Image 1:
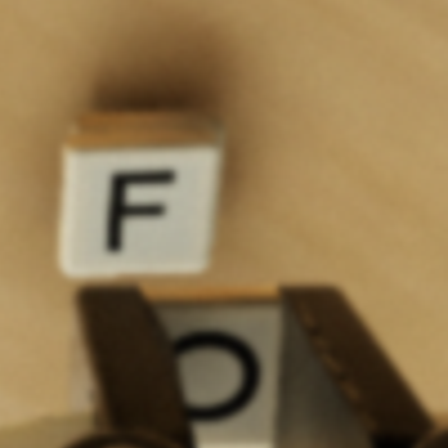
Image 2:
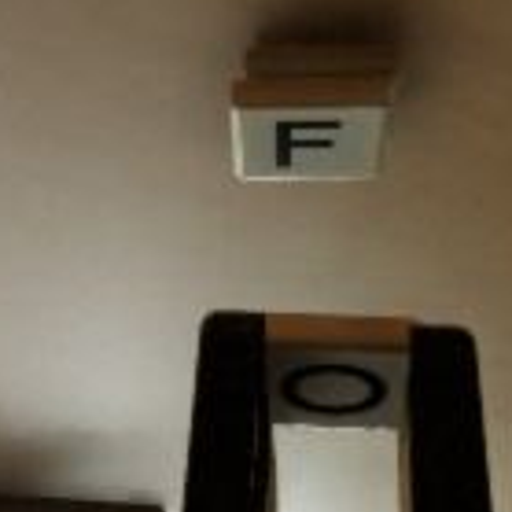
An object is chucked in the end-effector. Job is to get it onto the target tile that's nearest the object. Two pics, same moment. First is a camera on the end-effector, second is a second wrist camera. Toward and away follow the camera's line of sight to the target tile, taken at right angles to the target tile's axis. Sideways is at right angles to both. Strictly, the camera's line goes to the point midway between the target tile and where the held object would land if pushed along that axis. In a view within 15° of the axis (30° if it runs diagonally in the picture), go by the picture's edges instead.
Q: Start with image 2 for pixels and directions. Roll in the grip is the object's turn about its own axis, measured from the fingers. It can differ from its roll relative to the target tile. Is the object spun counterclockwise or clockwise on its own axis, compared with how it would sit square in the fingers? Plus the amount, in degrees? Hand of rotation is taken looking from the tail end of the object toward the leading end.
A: 0 degrees
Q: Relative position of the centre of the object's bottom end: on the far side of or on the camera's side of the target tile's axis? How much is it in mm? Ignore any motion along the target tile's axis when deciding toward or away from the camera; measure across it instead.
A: 5.1 mm to the far side
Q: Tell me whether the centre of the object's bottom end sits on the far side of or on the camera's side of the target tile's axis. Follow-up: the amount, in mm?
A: 5.1 mm to the far side
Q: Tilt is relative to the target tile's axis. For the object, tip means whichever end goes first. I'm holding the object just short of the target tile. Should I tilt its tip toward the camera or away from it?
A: Toward the camera.
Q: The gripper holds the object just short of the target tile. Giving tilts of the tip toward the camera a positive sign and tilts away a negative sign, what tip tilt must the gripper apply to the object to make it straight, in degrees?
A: +10°
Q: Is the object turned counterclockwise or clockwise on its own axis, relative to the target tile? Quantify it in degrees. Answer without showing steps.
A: 0 degrees
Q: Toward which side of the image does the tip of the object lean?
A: Right
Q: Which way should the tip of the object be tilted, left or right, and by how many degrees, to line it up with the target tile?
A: Left, 3 degrees
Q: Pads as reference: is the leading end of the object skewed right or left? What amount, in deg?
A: 0 degrees
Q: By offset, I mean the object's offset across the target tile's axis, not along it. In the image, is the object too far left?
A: No
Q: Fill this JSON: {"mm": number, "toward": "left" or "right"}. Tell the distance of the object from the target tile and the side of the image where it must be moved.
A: {"mm": 1.8, "toward": "left"}
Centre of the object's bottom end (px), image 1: (199,361)
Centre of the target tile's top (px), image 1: (141,211)
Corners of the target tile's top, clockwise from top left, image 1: (68,145), (225,140), (210,274), (61,280)
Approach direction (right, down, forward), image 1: [-0.08, -0.49, 0.87]
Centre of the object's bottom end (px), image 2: (333,356)
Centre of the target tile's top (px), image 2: (309,144)
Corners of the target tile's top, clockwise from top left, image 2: (228,104), (393,102), (382,180), (233,182)
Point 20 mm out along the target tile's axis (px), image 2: (315,302)
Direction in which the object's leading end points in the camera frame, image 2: [0.06, -0.67, 0.74]
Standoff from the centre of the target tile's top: 24.3 mm
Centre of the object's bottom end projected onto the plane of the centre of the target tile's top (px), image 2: (324,164)
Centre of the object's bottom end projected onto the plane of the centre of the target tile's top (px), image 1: (154,246)
